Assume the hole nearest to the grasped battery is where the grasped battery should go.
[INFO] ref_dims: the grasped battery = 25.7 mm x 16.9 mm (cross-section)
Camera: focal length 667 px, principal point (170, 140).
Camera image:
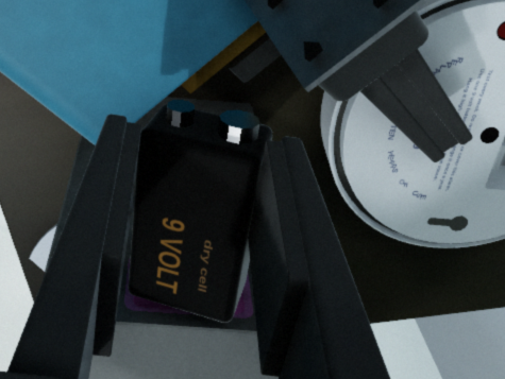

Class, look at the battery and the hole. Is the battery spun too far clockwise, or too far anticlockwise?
clockwise
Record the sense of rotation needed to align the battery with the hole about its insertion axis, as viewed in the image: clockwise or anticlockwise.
anticlockwise
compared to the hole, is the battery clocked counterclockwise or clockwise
clockwise
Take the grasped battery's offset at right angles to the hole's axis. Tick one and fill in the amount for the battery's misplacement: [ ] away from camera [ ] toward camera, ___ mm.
Toward camera, 2.5 mm
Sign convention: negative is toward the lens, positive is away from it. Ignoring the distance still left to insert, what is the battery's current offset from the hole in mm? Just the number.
-2.5
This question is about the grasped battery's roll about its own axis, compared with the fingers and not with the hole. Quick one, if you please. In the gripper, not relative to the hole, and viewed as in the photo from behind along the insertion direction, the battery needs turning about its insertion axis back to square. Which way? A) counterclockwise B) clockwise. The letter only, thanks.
A
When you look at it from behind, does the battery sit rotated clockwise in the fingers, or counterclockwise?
clockwise
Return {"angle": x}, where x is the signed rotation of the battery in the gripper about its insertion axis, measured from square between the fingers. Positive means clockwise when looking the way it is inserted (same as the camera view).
{"angle": 17}
